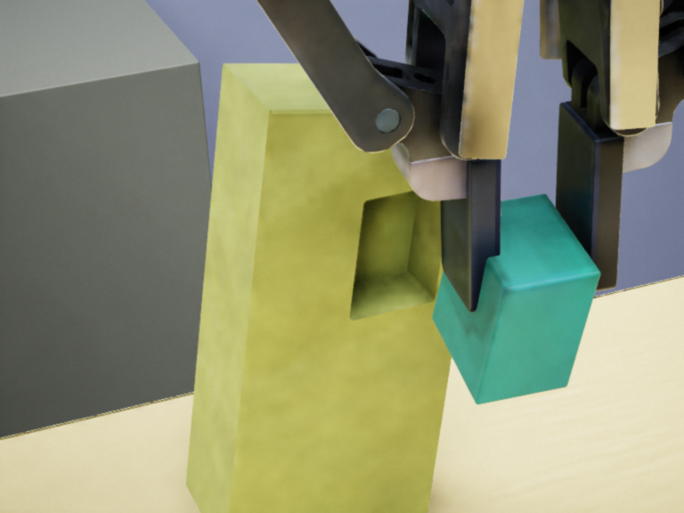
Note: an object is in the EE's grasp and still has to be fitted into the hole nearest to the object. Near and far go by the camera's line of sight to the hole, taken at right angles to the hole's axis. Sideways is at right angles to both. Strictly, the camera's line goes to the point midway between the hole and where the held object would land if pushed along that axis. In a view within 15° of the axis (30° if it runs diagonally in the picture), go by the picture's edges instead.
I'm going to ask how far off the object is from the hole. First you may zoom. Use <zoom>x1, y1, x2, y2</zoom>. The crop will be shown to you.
<zoom>220, 0, 620, 400</zoom>
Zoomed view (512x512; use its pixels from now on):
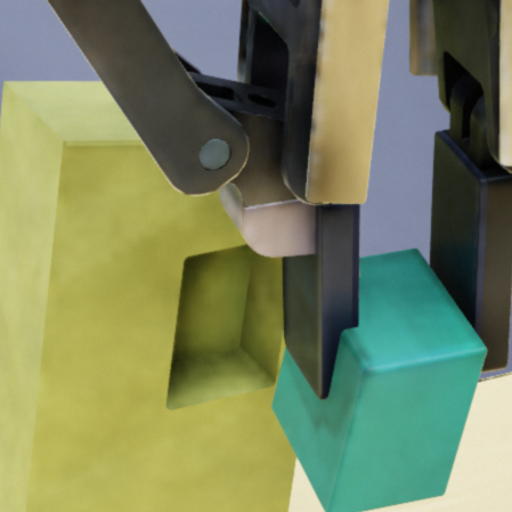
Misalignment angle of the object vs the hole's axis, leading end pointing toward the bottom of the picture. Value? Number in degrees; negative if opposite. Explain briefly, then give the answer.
Leading end at [342, 327]
30 mm back along its center line: [403, 425]
If it were straight, that would be at [419, 398]
The difference has a component of 30.6 px toward the bottom of the picture
At about 5.91 px/mm, that's 30.6 / 5.91 = 5.2 mm
Its tail end leans asin(5.2 / 30) = 10° that way, so its leading end points toward the top of the picture
Answer: -10
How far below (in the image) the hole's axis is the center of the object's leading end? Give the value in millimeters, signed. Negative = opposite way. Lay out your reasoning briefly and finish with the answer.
Leading end at [342, 327], hole at [230, 323]
Gap along the axis ≈ 32.3 mm
Pushed straight in, it lands at [270, 262]
Its miss has a component of 71.8 px toward the top of the picture
Scale that way ≈ 5.14 px/mm
Offset = 71.8 / 5.14 = 14.0 mm
Answer: -14.0
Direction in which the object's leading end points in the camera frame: [-0.27, -0.55, 0.79]
